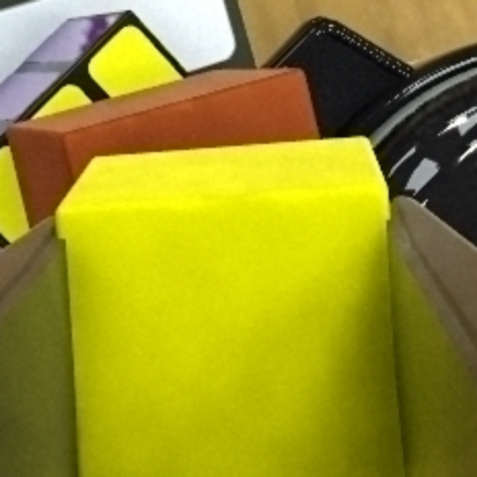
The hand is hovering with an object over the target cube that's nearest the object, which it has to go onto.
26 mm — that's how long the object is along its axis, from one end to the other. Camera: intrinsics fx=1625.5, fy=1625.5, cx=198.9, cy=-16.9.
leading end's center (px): (240, 283)
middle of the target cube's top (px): (217, 228)
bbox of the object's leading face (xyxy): [90, 135, 390, 429]
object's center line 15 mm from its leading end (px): (236, 325)
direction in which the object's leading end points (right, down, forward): [0.05, -0.05, 1.00]
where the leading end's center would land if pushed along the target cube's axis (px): (214, 274)
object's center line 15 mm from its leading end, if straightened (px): (303, 304)
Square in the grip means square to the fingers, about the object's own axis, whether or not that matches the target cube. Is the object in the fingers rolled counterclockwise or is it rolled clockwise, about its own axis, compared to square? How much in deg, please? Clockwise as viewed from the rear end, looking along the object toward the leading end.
1.3° counterclockwise
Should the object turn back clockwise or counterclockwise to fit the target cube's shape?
counterclockwise
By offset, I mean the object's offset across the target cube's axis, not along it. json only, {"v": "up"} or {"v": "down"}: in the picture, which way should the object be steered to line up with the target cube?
{"v": "up"}
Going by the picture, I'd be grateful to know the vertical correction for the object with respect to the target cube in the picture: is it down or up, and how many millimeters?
Up, 4.3 mm
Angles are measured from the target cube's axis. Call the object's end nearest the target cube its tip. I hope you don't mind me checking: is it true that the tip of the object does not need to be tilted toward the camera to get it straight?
No
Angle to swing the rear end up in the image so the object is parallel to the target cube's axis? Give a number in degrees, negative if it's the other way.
12.2
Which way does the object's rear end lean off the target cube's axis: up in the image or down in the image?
down
